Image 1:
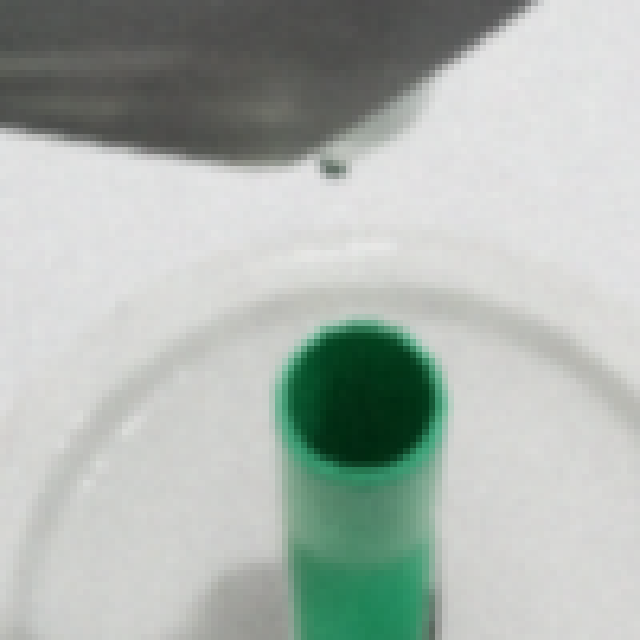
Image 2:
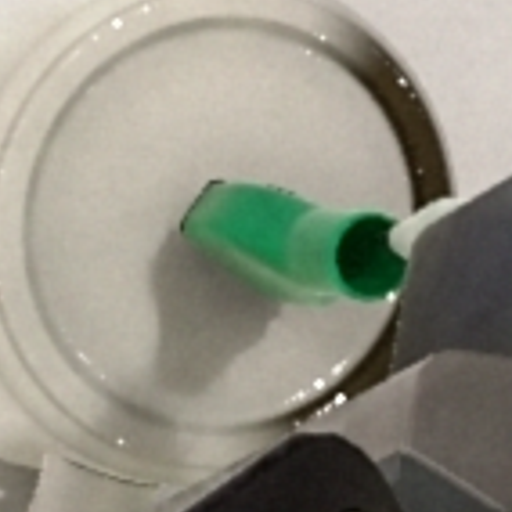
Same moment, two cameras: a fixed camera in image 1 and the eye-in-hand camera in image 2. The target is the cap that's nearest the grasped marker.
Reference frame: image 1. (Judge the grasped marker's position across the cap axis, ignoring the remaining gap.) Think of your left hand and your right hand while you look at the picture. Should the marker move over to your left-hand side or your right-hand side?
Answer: It should move over to the right-hand side.
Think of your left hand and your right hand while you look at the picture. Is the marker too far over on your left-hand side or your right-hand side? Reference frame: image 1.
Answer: It's too far over on the left-hand side.
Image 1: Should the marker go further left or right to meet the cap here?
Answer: right
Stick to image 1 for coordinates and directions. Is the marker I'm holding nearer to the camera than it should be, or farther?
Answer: It's farther than it should be.
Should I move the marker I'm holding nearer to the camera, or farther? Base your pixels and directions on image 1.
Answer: I should move it nearer.
